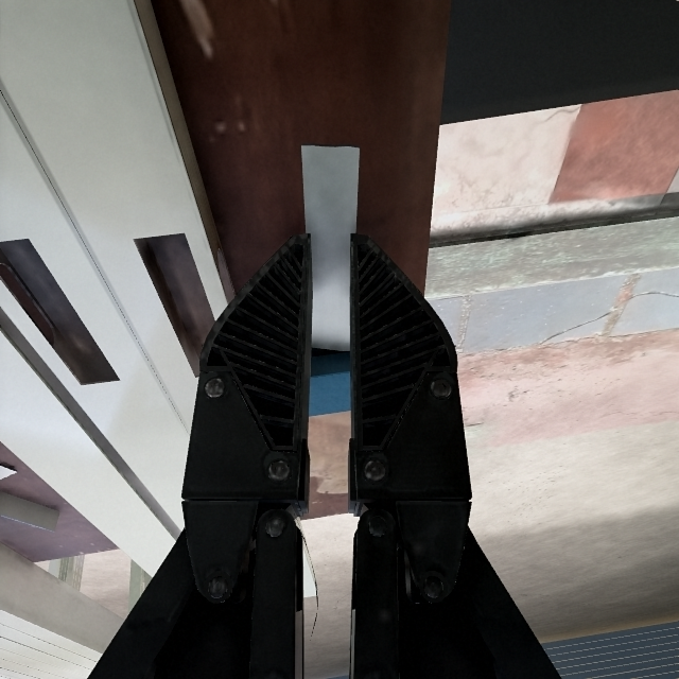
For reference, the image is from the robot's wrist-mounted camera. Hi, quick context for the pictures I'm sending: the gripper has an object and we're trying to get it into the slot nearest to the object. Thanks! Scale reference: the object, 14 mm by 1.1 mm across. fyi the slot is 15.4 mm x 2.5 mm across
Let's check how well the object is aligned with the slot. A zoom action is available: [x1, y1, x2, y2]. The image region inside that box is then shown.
[270, 220, 440, 390]
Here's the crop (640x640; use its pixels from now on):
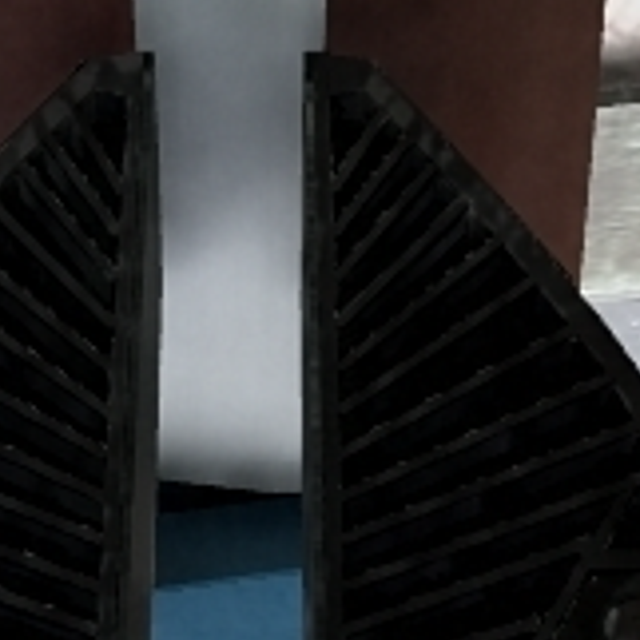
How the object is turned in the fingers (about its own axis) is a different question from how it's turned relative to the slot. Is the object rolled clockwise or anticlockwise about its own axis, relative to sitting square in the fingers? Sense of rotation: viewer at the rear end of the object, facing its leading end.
Clockwise
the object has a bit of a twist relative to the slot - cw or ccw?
cw
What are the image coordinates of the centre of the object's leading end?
(231, 484)
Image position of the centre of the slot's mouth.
(233, 494)
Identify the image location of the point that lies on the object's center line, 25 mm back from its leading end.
(231, 293)
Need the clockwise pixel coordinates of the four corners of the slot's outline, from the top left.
(152, 495), (310, 473), (314, 493), (154, 515)
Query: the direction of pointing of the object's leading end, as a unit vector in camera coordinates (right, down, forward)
[-0.01, 0.66, 0.75]
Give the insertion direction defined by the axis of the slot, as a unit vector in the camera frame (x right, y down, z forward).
[0.06, 0.66, 0.75]
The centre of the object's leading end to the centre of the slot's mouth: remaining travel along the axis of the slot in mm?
2 mm
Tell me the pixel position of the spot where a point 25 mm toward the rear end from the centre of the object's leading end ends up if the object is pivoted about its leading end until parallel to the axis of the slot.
(210, 293)
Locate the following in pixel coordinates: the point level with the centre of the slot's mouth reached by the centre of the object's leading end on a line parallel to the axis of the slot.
(233, 497)
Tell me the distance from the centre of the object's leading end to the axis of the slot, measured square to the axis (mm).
0
